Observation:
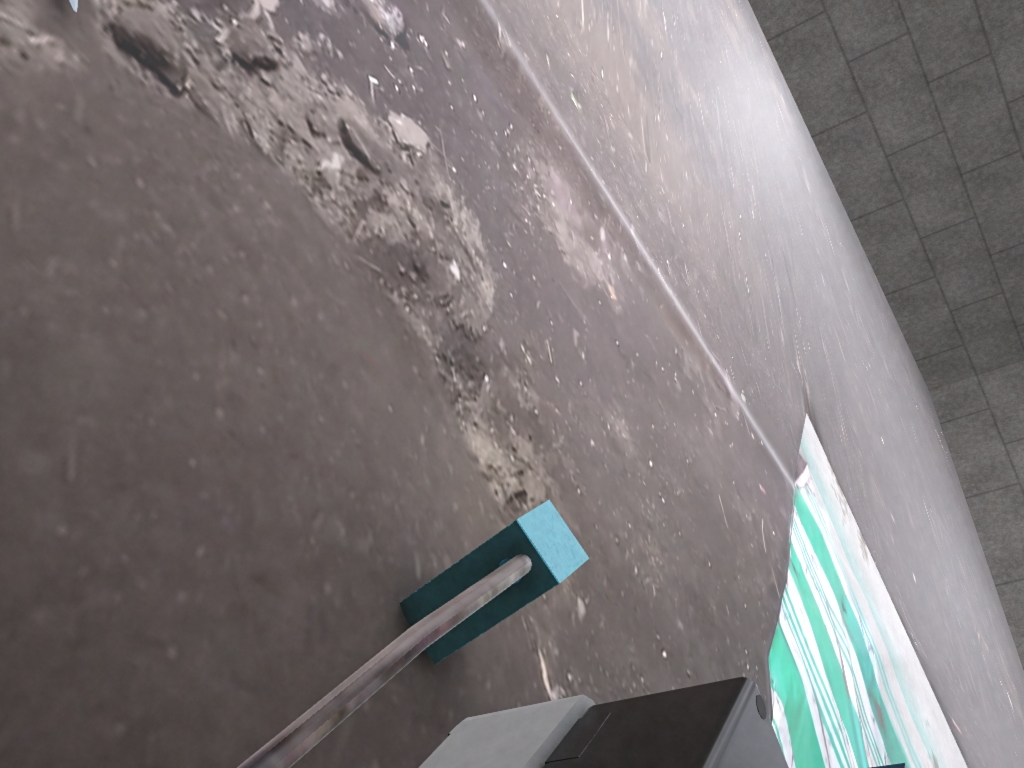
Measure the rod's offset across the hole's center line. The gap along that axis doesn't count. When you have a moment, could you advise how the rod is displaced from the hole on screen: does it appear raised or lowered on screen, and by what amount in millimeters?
Raised, 4 mm

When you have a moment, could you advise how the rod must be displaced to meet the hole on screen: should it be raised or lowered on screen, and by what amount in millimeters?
Lowered, 4 mm

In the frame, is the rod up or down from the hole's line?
It's up from the line in the frame.

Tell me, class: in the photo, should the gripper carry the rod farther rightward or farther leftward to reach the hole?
It should carry it farther leftward.

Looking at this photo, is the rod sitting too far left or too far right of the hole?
It's sitting too far right.
